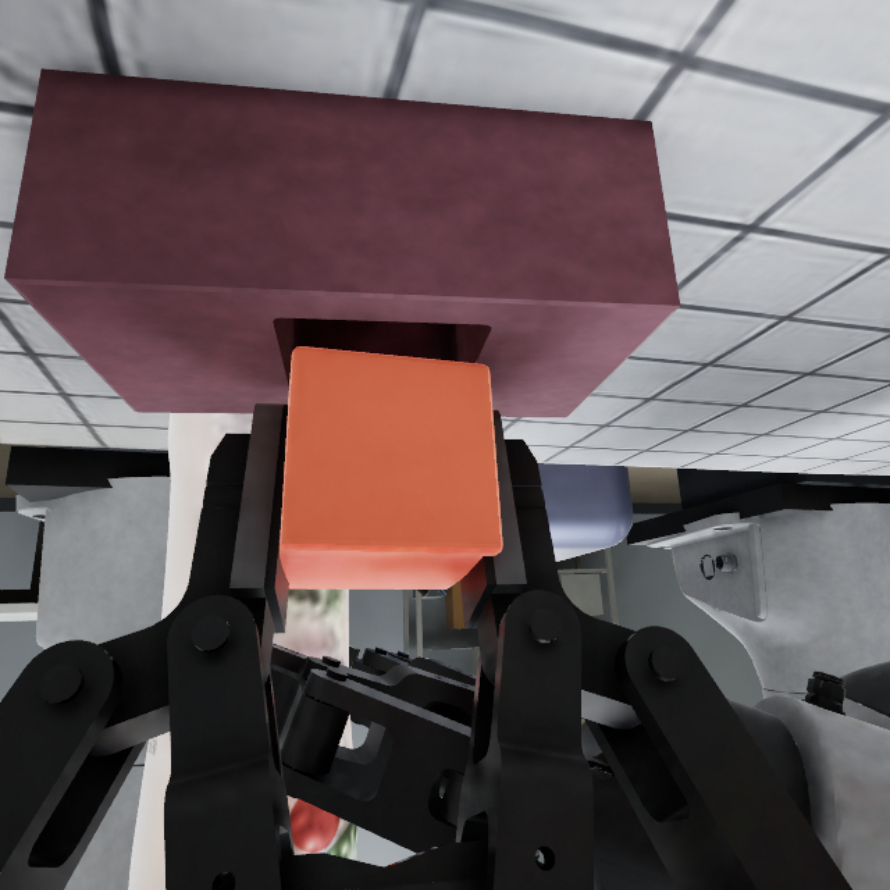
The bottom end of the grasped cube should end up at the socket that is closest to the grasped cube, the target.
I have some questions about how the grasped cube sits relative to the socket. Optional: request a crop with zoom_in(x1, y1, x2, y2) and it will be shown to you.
zoom_in(60, 270, 520, 730)
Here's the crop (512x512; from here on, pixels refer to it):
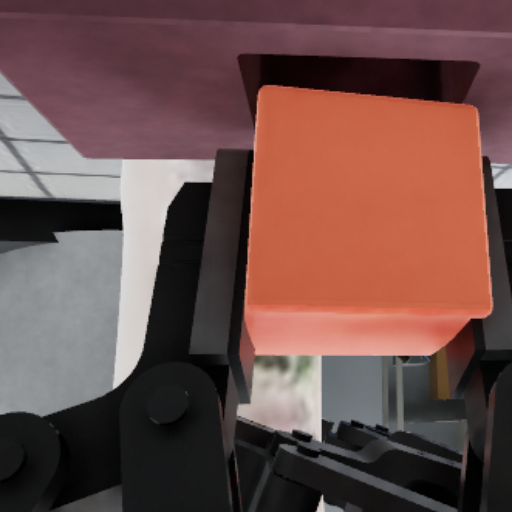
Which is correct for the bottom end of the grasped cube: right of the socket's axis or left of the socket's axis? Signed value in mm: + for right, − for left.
0
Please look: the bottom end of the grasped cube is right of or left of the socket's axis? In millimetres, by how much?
0 mm
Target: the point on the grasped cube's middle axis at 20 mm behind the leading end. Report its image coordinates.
(355, 248)
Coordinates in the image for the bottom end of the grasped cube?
(355, 142)
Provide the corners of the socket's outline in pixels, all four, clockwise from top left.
(235, 53), (482, 61), (443, 145), (257, 142)
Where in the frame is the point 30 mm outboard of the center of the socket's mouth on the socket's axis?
(357, 266)
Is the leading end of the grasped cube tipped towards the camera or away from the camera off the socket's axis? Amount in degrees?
6 degrees away
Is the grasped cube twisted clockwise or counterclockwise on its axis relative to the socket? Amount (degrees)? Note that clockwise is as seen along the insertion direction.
7 degrees clockwise
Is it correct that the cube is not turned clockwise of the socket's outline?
No
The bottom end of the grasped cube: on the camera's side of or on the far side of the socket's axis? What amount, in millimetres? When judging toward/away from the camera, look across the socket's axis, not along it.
2 mm to the camera's side
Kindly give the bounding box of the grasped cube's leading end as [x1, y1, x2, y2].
[251, 80, 480, 187]
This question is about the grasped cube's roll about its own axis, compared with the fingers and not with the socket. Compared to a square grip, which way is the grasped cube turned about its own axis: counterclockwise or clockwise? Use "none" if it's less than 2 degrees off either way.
clockwise
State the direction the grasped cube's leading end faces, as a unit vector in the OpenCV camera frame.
[-0.04, -0.92, 0.38]
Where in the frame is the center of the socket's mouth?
(356, 106)
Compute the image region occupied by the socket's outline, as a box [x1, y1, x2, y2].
[235, 53, 482, 145]
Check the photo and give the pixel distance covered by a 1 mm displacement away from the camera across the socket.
2.2
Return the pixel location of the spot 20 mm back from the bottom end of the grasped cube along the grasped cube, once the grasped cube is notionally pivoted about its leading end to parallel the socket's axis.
(356, 251)
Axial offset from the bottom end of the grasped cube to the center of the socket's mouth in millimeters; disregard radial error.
8 mm
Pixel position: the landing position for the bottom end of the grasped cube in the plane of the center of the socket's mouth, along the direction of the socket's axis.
(355, 102)
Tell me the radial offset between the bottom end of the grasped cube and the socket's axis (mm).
2
